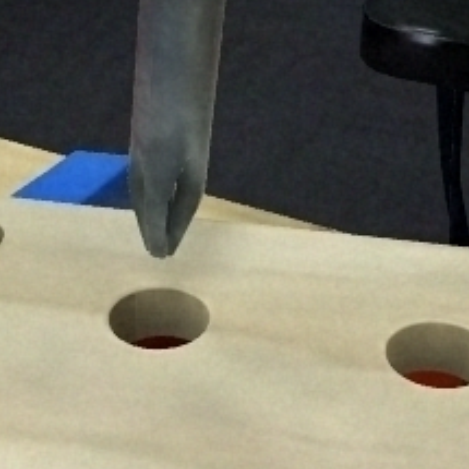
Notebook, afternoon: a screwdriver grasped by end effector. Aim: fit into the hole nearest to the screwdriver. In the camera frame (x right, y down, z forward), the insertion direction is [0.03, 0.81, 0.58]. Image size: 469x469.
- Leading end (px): (160, 250)
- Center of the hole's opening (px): (159, 316)
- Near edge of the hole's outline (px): (160, 348)
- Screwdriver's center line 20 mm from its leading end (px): (170, 135)
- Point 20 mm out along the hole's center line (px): (154, 201)
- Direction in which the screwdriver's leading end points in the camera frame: [-0.07, 0.73, 0.68]
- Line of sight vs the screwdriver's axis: 48°
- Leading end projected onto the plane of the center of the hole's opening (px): (163, 327)
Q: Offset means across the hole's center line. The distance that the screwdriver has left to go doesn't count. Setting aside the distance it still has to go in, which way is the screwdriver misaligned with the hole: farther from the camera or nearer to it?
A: Nearer
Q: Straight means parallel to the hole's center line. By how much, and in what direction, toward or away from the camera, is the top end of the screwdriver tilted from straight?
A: 8° toward the camera
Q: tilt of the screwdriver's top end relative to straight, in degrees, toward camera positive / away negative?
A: +8°
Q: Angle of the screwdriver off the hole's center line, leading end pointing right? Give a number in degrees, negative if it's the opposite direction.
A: -5
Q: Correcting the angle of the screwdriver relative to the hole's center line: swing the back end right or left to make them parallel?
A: Left
